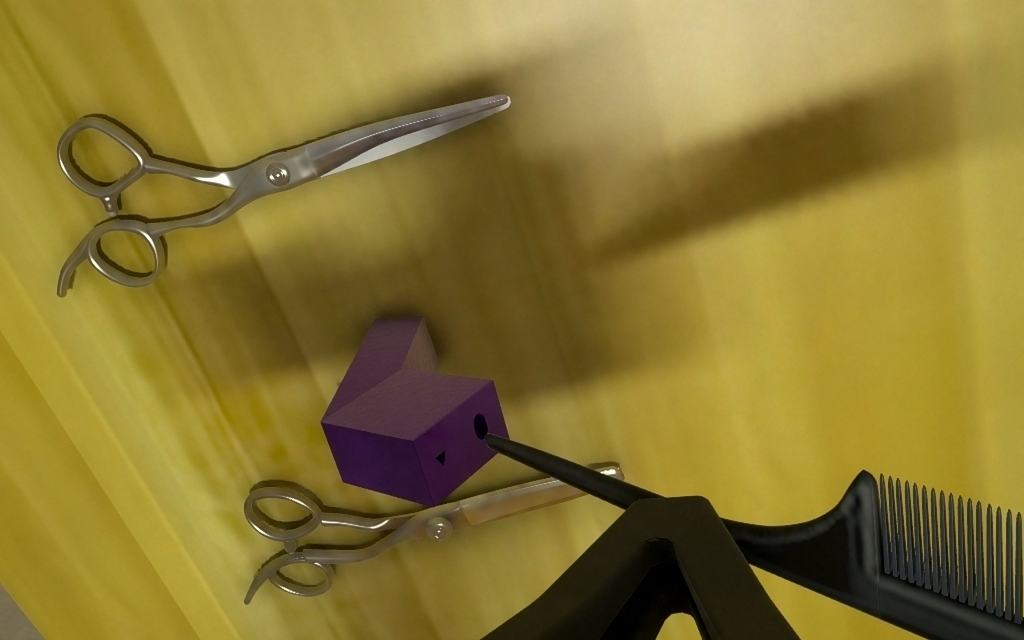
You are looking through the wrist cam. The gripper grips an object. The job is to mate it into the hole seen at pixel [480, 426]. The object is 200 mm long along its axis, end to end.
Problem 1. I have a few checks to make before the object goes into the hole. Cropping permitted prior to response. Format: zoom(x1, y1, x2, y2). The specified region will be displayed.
zoom(400, 360, 610, 570)
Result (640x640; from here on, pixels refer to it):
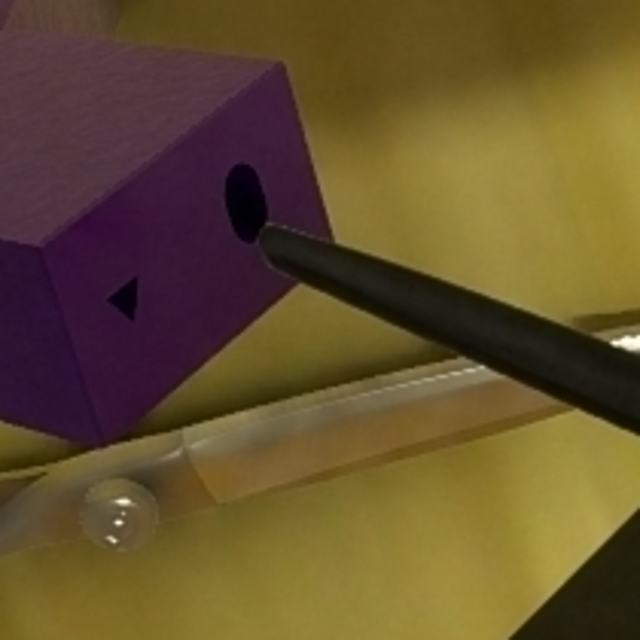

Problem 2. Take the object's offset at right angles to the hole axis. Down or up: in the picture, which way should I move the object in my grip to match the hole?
up

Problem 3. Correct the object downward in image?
No

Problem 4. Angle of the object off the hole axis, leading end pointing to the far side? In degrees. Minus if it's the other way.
+7

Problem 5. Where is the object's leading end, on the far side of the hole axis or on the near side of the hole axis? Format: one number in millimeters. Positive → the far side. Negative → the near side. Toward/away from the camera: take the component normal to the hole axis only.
-7.3

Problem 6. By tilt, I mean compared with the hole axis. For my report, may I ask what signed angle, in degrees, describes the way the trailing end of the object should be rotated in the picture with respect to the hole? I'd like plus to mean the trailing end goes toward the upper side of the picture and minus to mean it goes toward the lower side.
+7°

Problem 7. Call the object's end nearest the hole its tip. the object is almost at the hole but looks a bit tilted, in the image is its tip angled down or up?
its tip is angled up.

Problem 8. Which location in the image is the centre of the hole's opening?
(246, 203)

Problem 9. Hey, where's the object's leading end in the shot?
(263, 243)

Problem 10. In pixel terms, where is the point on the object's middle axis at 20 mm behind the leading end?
(426, 308)

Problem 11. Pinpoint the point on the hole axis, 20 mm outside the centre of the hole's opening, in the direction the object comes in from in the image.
(424, 234)

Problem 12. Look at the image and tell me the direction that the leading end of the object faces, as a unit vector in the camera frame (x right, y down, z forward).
[-0.65, -0.14, 0.75]

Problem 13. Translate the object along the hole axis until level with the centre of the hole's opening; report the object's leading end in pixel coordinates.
(183, 228)

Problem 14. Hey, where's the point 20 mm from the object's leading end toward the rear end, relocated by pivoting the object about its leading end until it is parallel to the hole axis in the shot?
(454, 278)
